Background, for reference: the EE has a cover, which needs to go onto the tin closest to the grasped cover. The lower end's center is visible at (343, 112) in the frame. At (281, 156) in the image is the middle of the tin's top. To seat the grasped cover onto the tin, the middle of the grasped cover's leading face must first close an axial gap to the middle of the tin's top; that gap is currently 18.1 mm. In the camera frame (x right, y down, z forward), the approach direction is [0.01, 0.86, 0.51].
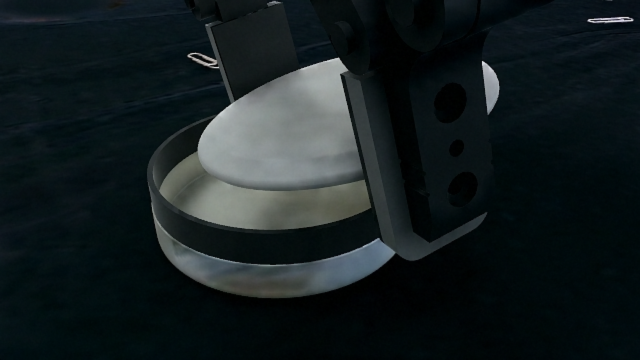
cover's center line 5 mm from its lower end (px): (339, 94)
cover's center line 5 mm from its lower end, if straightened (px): (344, 93)
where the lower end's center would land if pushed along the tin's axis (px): (343, 176)
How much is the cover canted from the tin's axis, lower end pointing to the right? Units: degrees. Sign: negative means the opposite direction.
14
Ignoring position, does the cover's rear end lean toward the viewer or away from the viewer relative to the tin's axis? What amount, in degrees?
3° away
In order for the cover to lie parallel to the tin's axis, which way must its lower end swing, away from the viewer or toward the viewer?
away
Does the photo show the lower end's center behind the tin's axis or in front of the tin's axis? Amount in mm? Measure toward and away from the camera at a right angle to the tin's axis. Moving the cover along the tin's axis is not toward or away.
11.6 mm in front
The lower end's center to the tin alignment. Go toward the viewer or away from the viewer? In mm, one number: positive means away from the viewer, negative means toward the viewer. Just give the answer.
11.6
